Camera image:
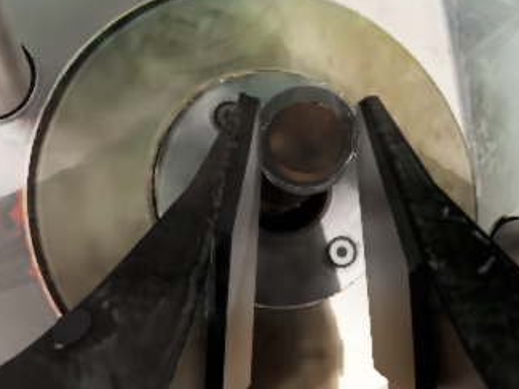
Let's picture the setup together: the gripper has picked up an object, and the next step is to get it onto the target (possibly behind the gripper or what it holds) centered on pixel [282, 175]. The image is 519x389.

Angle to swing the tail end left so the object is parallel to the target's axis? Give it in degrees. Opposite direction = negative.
-16
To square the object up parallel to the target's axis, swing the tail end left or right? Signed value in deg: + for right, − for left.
16
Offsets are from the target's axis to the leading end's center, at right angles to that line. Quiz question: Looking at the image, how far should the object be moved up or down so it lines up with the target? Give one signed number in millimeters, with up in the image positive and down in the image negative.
-6.3 mm
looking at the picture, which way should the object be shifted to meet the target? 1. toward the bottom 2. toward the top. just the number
1
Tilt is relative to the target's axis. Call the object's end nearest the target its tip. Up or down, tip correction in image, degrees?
Down 4°
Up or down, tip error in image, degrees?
Up 4°
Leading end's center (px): (304, 148)
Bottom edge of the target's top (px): (282, 209)
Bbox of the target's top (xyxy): [248, 141, 316, 208]
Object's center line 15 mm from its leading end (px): (306, 136)
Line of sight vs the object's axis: 11 degrees
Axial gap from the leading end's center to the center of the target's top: 5.4 mm
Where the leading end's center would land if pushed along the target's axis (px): (298, 153)
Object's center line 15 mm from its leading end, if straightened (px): (324, 132)
